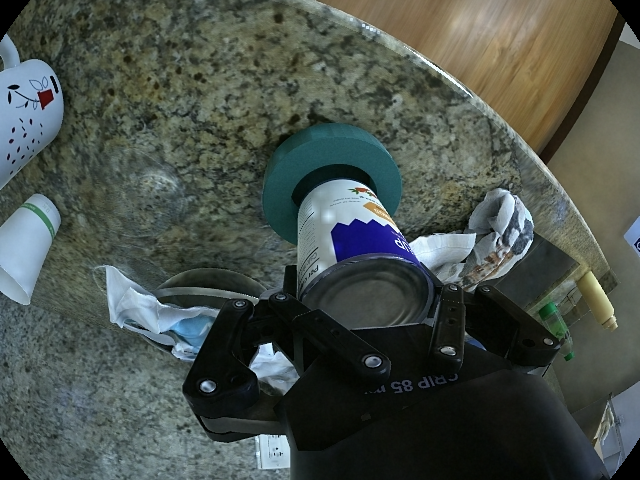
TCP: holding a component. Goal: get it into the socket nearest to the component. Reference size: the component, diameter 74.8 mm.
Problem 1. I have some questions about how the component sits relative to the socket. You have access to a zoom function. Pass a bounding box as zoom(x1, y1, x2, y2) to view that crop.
zoom(200, 80, 470, 350)
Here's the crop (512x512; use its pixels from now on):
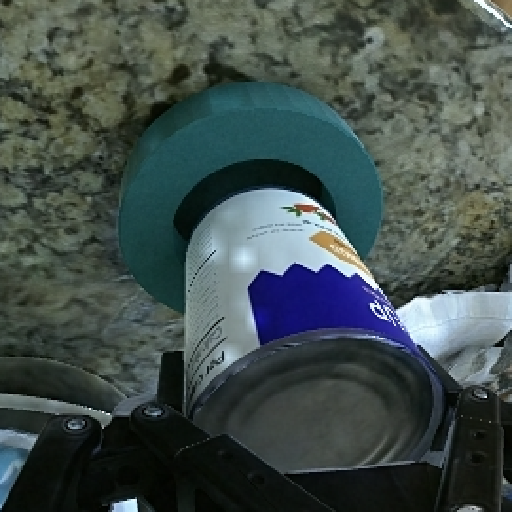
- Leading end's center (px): [265, 262]
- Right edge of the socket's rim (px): [335, 210]
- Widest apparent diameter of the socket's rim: 166 px
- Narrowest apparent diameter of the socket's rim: 130 px
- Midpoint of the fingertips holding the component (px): [290, 362]
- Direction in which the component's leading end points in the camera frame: [-0.07, -0.52, 0.85]
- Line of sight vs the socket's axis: 39°
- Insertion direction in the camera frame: [-0.13, -0.71, 0.69]
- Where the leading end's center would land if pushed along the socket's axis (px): [261, 249]
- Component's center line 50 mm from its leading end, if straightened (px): [288, 345]

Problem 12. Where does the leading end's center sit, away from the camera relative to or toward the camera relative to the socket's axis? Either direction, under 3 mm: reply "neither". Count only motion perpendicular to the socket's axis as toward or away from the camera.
Away

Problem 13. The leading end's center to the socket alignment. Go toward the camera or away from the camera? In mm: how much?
Toward, 10.8 mm

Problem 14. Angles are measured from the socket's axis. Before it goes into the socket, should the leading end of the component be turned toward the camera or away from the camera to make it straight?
toward

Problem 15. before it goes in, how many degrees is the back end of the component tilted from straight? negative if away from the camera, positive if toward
+15°
